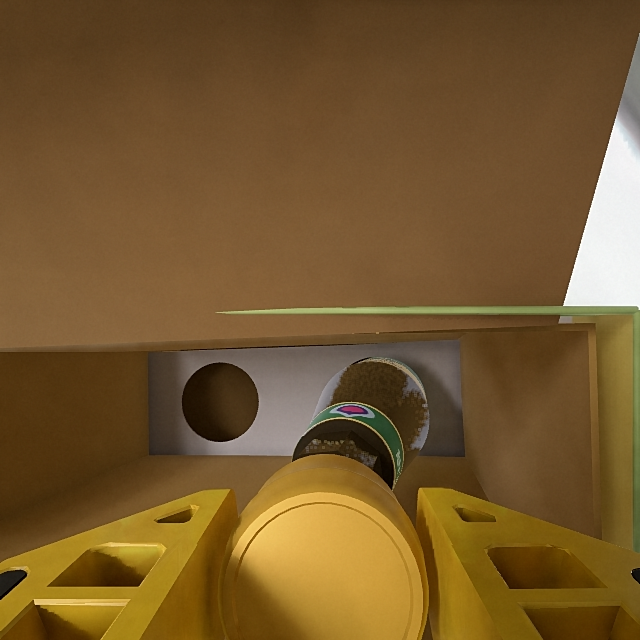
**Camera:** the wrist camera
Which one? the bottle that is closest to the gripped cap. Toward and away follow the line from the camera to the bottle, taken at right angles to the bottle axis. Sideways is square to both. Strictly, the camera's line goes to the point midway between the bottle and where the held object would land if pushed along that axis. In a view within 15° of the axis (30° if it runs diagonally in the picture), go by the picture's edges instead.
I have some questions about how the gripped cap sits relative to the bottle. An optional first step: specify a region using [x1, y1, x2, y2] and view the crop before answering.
[230, 300, 570, 640]
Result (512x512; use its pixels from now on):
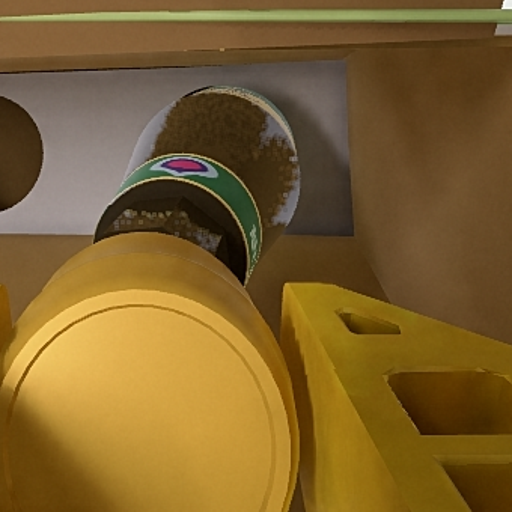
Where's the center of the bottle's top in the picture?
(142, 304)
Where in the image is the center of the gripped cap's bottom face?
(144, 352)
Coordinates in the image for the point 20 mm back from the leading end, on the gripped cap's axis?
(141, 399)
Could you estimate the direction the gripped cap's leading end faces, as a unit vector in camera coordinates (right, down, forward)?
[0.03, 0.16, 0.99]
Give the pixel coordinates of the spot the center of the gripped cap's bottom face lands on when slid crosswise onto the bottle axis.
(110, 360)
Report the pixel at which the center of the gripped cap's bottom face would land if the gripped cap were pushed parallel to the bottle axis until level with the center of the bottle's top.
(170, 297)
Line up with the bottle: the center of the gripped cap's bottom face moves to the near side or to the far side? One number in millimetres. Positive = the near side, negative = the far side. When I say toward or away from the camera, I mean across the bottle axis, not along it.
-3.7
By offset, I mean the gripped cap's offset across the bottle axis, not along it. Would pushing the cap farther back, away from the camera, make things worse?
No
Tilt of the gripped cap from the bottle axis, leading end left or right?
Left
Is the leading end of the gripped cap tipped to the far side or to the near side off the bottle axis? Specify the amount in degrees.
10° to the far side
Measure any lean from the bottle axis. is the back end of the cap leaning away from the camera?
no
